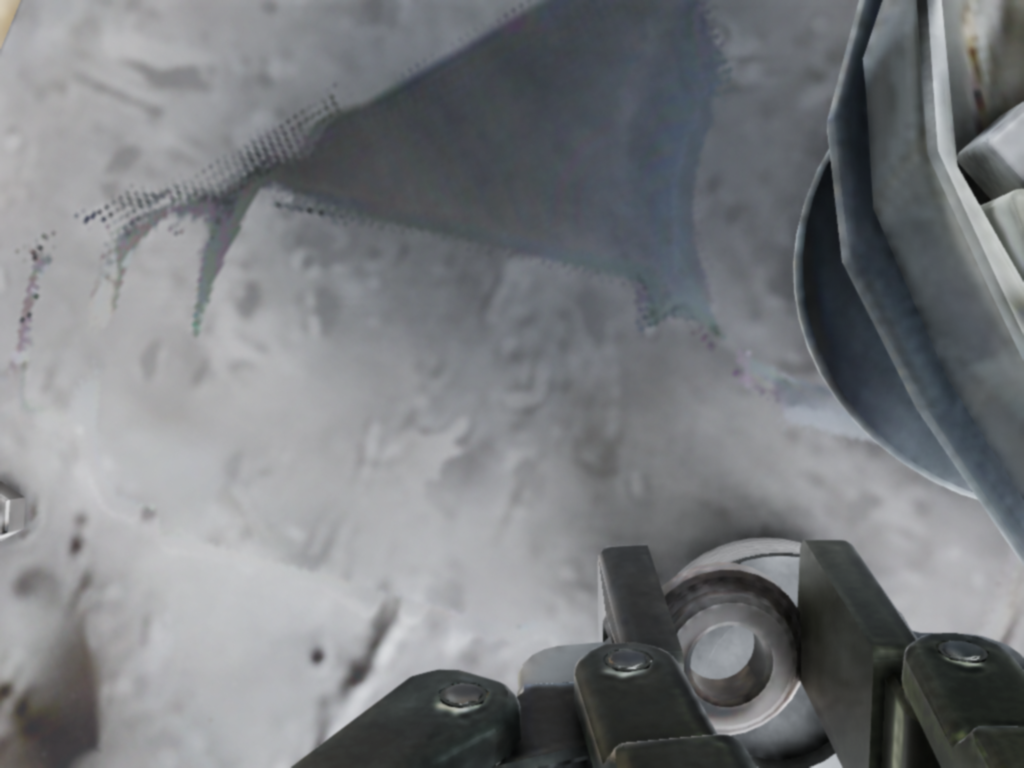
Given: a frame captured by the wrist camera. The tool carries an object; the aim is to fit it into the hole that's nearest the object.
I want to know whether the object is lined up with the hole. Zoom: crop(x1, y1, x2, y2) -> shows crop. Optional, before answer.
crop(454, 198, 1024, 768)
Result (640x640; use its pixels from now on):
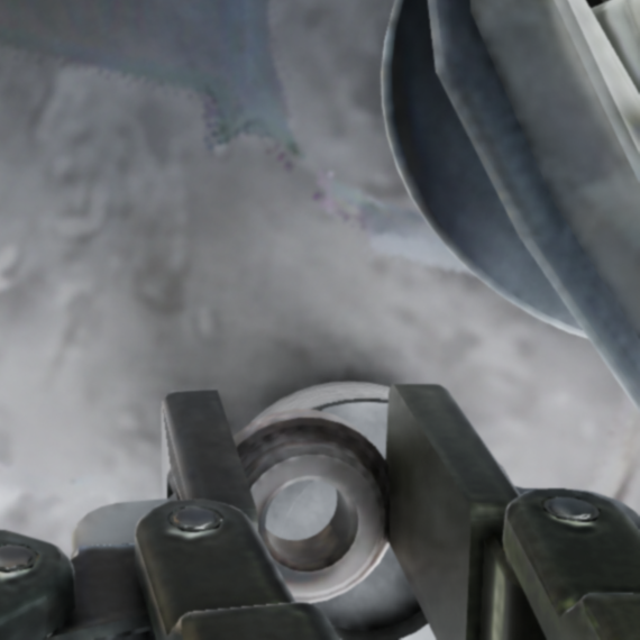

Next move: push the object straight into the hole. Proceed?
No. Tilt the object's tail end 5 degrees to the left and 6 degrees toward the top of the picture, pivoting on its leading end. Move the object 11 mm to the right and 9 mm toward the bottom of the picture. Then slide it straight in.

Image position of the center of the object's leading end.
(295, 498)

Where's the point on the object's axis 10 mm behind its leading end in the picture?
(309, 523)

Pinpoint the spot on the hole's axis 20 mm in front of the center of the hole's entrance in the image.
(392, 592)

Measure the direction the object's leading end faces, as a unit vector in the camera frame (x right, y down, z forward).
[0.00, -0.08, 1.00]

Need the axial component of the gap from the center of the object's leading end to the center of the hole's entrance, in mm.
9 mm

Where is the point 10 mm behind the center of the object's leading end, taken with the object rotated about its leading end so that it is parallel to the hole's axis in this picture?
(302, 515)

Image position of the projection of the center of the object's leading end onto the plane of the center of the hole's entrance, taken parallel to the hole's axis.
(289, 485)
